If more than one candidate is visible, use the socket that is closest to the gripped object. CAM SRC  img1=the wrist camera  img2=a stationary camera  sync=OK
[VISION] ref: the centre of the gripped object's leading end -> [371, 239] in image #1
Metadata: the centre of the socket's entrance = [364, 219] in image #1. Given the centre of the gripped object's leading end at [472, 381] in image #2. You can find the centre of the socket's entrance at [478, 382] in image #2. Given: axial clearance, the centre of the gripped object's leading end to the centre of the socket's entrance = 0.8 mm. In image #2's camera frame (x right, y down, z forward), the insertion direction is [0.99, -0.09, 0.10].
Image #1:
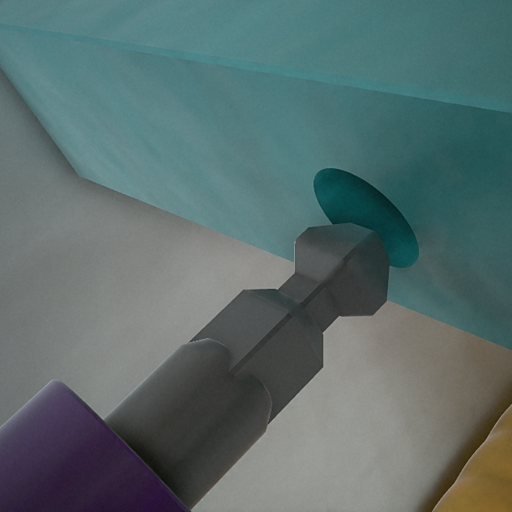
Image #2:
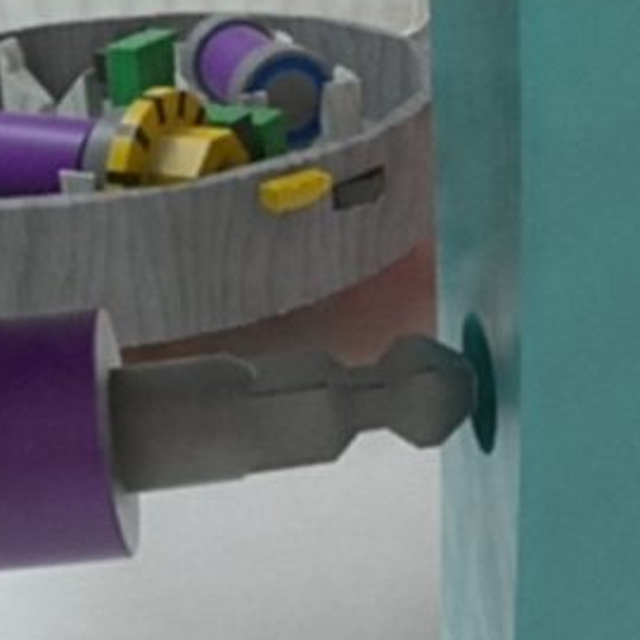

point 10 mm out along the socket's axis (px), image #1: [283, 305]
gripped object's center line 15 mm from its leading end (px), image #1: [240, 370]
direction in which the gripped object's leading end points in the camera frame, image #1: [0.69, -0.66, 0.31]
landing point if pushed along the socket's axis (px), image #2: [482, 380]
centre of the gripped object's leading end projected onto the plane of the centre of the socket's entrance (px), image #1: [377, 233]

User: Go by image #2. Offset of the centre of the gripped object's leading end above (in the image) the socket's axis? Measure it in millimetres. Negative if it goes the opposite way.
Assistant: 0

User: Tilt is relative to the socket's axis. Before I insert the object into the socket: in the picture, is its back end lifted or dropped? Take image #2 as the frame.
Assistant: Dropped

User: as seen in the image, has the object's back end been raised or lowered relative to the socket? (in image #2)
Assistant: it's been lowered.

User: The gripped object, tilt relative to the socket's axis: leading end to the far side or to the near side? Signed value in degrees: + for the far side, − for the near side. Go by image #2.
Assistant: -2

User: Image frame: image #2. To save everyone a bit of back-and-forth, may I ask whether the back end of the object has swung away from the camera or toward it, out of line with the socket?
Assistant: Away

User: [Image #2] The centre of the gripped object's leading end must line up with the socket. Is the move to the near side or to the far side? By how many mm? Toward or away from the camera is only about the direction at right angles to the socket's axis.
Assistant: 2 mm to the far side
